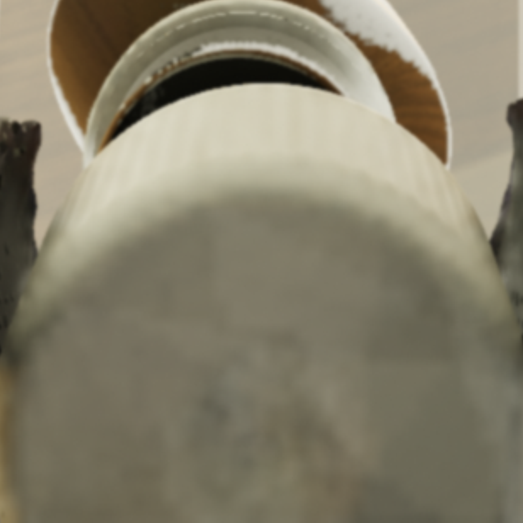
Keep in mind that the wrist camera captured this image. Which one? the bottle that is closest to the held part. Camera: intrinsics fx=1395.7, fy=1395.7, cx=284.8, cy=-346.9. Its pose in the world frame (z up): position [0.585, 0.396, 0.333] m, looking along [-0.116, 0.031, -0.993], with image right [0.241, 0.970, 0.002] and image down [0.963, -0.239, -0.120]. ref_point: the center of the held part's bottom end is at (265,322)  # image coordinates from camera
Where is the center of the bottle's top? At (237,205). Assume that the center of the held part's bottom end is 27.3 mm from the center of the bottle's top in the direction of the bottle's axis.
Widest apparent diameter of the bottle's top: 313 px
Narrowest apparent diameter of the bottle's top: 298 px
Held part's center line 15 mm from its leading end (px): (264,443)
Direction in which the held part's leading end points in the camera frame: [-0.01, 0.05, 1.00]
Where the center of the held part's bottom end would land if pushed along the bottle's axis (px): (269,206)
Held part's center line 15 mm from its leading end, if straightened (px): (262,423)
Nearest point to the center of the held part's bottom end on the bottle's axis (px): (224,321)
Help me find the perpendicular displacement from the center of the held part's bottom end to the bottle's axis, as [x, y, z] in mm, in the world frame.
[-0.7, -2.6, 0.0]
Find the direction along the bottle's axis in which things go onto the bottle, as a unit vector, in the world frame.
[0.00, 0.00, -1.00]
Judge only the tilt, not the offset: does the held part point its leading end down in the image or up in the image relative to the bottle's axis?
Up
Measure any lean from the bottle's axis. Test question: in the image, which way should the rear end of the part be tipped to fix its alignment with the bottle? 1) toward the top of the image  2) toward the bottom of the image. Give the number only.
1
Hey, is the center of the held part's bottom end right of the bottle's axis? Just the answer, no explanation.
Yes
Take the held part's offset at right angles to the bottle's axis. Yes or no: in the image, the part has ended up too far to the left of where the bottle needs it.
No
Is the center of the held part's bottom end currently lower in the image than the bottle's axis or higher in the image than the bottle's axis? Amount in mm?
Lower, 0.1 mm
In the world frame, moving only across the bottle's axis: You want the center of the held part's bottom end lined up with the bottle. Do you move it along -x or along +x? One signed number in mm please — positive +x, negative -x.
-0.7
